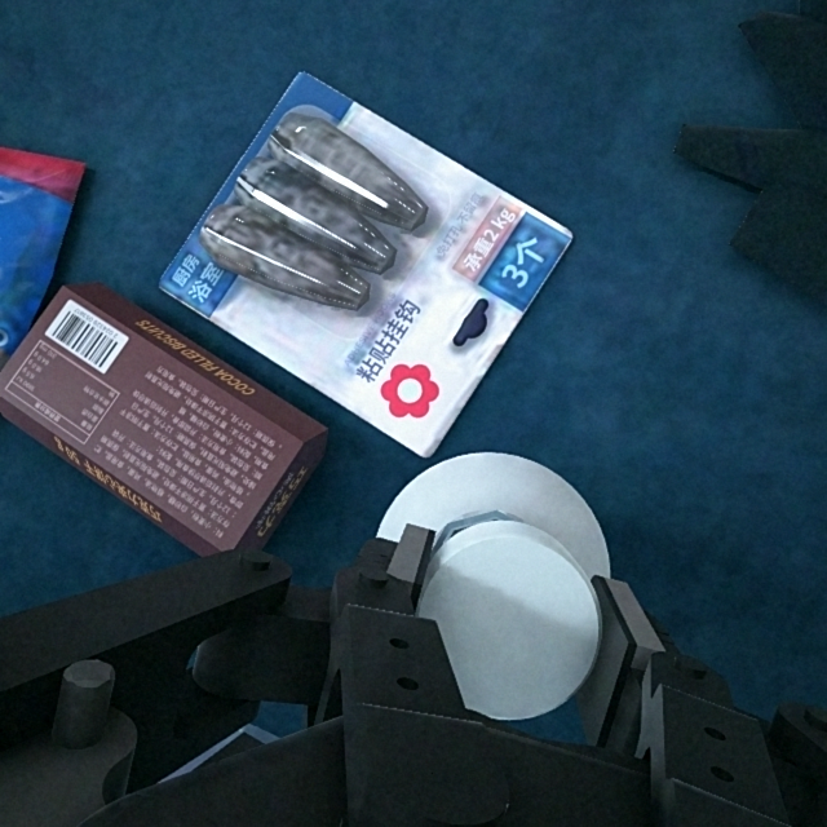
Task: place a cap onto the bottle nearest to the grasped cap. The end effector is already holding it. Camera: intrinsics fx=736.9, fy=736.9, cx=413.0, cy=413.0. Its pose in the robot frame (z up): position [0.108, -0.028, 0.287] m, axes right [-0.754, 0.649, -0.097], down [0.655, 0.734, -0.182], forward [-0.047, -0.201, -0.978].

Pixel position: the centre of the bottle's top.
(489, 578)

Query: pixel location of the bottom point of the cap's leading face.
(504, 690)

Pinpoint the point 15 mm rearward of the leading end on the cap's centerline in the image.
(506, 623)

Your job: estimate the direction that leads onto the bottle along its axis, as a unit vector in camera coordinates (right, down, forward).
[0.10, 0.18, 0.98]

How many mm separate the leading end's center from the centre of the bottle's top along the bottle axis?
Unclear from nearly end-on: roughly 0 to 11 mm. A look from the side would help.

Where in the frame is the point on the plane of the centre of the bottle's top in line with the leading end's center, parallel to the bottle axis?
(502, 603)

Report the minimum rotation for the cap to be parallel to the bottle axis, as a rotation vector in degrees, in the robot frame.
[8, -5, 0]

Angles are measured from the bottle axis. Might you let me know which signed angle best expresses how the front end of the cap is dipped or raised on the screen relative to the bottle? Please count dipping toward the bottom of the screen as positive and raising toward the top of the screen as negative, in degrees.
-9°

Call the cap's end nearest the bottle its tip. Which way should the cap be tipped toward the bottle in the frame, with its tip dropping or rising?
dropping

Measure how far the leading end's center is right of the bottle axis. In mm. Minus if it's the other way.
3

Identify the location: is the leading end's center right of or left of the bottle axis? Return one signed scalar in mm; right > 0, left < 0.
3

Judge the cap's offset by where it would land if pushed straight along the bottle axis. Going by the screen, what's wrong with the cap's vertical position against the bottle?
It's low

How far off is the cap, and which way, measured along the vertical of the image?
5 mm toward the bottom

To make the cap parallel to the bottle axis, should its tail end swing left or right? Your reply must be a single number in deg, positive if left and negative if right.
1

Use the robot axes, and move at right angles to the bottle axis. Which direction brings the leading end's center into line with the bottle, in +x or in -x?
-x

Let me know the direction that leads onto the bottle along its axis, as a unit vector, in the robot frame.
[0.00, 0.00, -1.00]
